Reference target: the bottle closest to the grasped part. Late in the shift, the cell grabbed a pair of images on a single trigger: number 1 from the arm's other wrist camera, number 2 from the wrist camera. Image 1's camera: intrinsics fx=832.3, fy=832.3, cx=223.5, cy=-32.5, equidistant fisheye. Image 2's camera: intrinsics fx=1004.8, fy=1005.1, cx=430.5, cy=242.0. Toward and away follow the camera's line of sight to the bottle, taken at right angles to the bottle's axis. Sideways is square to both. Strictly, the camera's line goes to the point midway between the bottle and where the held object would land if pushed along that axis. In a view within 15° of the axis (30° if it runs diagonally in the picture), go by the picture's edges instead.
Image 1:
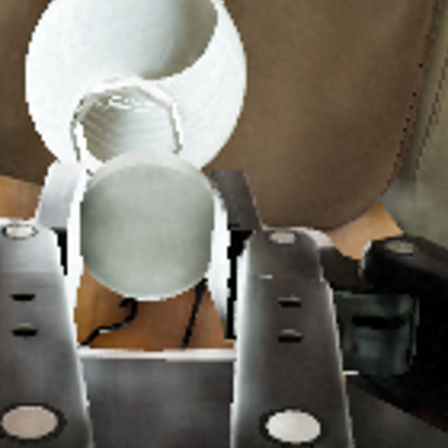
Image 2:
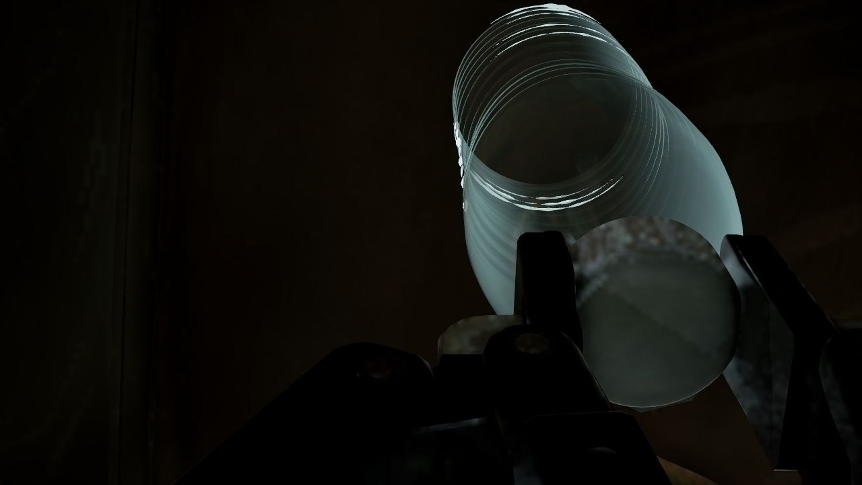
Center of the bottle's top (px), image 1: (125,139)
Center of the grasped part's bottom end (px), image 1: (148,215)
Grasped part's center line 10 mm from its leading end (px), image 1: (148,233)
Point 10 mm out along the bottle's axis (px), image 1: (123,153)
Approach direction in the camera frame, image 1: [-0.08, -0.10, 0.99]
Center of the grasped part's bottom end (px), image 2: (637,296)
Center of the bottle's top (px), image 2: (654,353)
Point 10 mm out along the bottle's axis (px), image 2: (666,381)
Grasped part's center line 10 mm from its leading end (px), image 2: (648,325)
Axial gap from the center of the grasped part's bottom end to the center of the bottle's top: 7.1 mm
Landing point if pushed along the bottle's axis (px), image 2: (629,279)
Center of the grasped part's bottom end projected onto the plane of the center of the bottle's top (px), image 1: (148,203)
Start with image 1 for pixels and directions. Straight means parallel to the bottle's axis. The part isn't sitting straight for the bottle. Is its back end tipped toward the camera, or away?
Toward
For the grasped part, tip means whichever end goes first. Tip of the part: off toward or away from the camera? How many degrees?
Away, 2°
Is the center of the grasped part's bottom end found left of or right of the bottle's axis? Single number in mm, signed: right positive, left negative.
6.1
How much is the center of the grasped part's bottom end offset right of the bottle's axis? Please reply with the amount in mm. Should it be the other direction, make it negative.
6.1
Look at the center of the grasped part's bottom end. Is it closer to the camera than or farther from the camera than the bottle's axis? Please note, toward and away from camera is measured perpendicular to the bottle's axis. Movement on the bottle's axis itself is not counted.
Farther
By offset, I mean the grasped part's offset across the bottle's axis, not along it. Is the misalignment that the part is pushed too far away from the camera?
Yes
